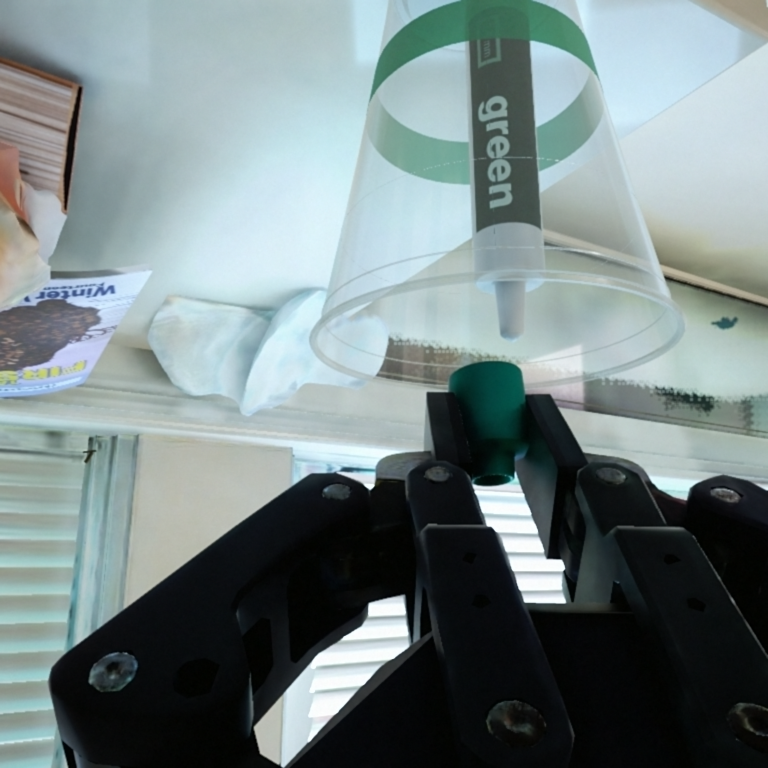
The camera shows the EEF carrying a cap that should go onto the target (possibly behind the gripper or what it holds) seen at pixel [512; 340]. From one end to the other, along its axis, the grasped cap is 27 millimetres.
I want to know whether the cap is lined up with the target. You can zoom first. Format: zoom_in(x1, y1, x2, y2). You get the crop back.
zoom_in(390, 310, 600, 520)
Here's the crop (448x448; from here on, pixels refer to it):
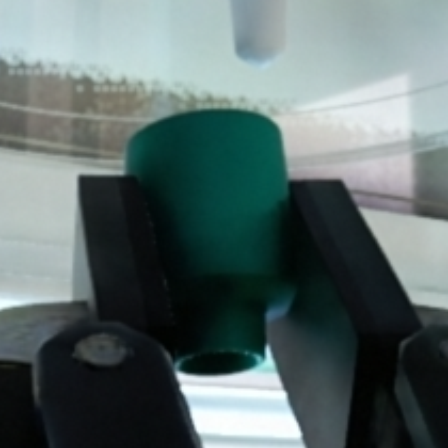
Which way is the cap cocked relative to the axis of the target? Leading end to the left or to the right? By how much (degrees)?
2° left
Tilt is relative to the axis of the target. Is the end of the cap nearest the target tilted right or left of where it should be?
left
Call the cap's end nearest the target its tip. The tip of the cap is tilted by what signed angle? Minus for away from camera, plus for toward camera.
-12°
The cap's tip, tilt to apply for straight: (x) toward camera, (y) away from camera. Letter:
x
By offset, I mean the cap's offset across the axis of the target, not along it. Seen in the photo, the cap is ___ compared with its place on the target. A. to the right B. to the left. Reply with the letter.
B
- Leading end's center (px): (201, 139)
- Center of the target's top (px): (261, 64)
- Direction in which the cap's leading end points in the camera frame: [0.00, -0.90, 0.44]
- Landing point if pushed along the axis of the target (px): (199, 70)
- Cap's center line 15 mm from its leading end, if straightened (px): (206, 267)
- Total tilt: 12°
